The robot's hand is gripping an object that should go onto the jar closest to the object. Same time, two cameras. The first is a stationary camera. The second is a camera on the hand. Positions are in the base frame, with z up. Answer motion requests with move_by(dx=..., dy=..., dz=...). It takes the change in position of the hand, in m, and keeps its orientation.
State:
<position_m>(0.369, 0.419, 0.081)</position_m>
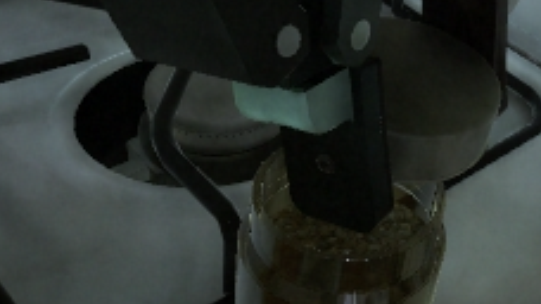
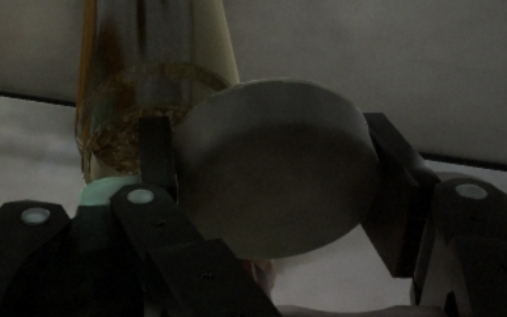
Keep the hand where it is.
move_by(dx=0.000, dy=0.000, dz=0.000)
